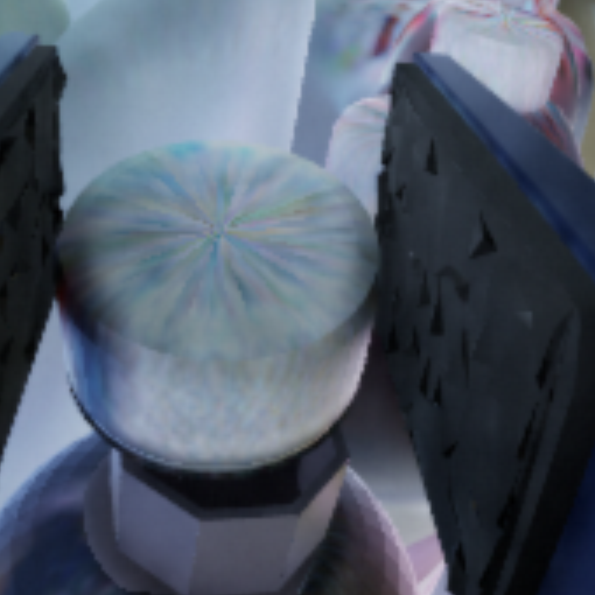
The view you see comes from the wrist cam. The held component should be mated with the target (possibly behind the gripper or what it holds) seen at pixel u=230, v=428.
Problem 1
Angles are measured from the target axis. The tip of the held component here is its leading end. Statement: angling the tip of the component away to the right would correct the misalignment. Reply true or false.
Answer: false
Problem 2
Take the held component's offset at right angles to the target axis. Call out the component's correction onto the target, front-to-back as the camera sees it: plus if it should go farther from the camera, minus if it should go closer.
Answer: -4 mm
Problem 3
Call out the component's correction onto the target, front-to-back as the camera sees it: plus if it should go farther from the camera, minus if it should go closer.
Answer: -4 mm
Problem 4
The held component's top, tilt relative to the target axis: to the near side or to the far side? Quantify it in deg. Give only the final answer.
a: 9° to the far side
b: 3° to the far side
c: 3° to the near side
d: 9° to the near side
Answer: d
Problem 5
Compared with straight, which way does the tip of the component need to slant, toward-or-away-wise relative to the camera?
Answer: Toward the camera
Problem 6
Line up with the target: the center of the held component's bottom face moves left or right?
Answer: right
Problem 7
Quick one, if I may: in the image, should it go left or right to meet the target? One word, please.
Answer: right
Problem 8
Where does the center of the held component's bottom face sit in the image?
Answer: (213, 354)
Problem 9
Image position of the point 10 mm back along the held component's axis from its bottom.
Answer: (215, 291)
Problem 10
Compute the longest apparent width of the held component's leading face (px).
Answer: 294
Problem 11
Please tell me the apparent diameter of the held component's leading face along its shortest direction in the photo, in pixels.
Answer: 226
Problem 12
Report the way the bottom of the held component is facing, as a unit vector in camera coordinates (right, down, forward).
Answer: [-0.02, 0.76, 0.65]
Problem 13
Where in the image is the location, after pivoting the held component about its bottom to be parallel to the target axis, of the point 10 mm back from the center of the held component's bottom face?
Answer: (224, 282)
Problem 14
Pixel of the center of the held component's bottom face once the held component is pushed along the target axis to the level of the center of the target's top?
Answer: (207, 396)
